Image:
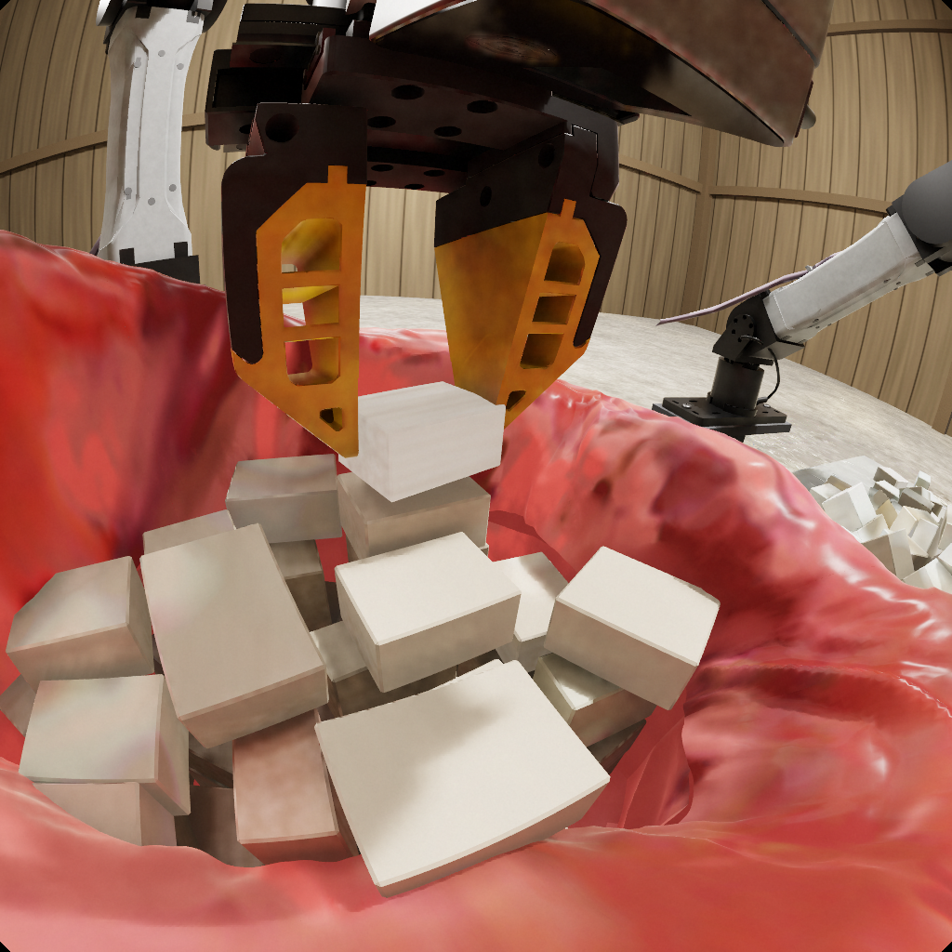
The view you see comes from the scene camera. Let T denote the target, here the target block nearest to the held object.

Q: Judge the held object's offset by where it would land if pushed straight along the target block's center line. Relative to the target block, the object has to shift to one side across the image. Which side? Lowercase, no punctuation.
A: left
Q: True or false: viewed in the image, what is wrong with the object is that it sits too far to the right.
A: True
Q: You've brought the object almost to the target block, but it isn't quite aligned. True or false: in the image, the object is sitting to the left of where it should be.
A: False
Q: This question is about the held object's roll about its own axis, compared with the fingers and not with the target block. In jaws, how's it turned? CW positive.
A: -12.1°
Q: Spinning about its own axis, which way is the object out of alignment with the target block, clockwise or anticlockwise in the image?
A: It's out anticlockwise.
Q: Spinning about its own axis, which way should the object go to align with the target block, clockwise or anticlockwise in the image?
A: It should go clockwise.
